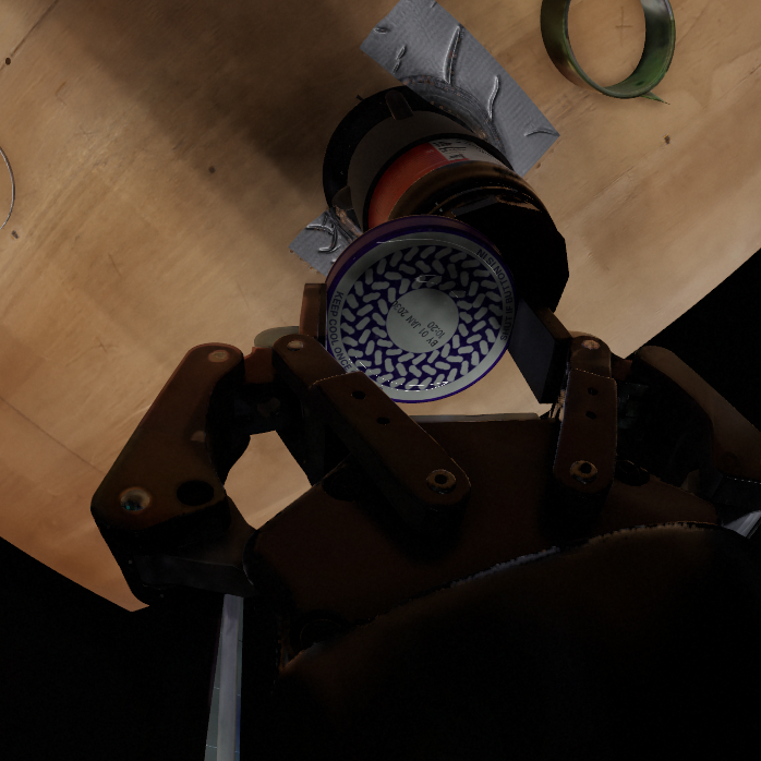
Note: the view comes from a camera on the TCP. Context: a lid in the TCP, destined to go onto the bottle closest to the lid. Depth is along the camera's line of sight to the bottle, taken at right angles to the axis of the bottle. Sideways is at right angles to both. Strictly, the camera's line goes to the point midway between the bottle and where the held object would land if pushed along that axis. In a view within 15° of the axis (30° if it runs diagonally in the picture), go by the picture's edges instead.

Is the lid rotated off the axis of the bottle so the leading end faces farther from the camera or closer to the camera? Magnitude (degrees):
4 deg farther
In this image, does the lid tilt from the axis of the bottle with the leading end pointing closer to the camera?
no
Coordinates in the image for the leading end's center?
(418, 309)
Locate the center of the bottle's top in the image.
(494, 283)
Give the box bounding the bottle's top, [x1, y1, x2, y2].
[411, 203, 569, 352]
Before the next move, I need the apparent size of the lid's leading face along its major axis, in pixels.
196
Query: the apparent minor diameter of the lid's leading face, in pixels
172
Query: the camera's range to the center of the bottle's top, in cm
18.2 cm
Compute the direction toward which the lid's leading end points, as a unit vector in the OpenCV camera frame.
[0.02, -0.43, 0.90]
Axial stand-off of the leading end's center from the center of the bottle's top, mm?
5.1 mm
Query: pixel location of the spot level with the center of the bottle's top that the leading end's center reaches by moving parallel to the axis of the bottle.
(415, 302)
